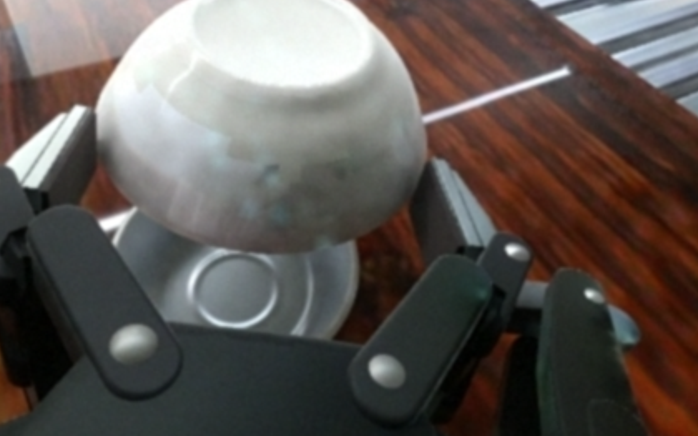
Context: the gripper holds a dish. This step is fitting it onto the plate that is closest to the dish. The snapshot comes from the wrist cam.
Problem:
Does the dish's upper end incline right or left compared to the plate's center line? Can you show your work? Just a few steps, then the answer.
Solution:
Bottom at [268, 116]
30 mm back along its center line: [280, 33]
If it were straight, that would be at [270, 33]
The difference has a component of 10.6 px right
At about 3.75 px/mm, that's 10.6 / 3.75 = 2.8 mm
Its upper end leans asin(2.8 / 30) = 5° that way, so its bottom points left
Answer: right

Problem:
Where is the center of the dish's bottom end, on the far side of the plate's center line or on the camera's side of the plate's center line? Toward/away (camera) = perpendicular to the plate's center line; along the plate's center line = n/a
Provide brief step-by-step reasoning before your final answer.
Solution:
Bottom at [268, 116], plate at [234, 254]
Gap along the axis ≈ 28.9 mm
Pushed straight on, it lands at [266, 177]
Its miss has a component of 76.3 px away from the camera
Scale that way ≈ 2.5 px/mm
Offset = 76.3 / 2.5 = 30.5 mm
Answer: far side

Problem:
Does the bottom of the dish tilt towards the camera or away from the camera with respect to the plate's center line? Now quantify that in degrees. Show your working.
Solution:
If it were straight, the dish would be seen about 47° from end-on
It's seen about 48° from end-on
Its upper end leans 48 - 47 = 1° away from the camera, so its bottom points towards the camera
Answer: towards, 1 degree

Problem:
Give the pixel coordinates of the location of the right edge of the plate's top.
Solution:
[359, 251]

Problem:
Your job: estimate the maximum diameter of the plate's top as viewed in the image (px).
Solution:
255 px

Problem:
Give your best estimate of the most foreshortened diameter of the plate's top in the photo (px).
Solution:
220 px

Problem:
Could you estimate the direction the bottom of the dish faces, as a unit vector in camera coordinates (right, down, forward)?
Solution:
[-0.15, 0.69, 0.70]
